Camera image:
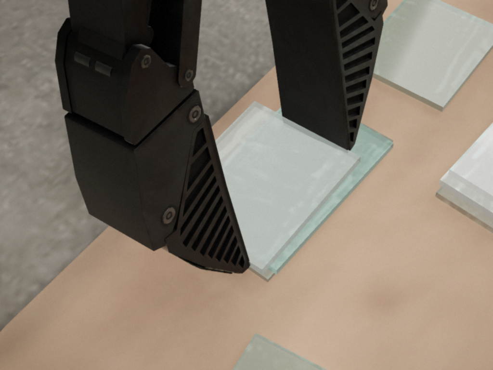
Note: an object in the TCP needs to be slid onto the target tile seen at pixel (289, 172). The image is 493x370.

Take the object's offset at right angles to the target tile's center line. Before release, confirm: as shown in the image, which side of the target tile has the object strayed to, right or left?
Left
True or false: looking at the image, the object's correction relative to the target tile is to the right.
True
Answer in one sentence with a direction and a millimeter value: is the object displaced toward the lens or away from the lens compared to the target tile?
It is displaced 24 mm toward the lens.
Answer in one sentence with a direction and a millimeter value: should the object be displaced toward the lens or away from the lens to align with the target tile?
It should be displaced 24 mm away from the lens.
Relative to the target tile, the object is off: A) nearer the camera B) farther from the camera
A
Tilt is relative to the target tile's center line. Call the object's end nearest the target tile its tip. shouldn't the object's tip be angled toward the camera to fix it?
no
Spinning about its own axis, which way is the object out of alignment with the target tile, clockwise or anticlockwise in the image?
It's out anticlockwise.
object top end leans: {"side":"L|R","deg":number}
{"side":"L","deg":3}
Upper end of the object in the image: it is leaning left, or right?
left
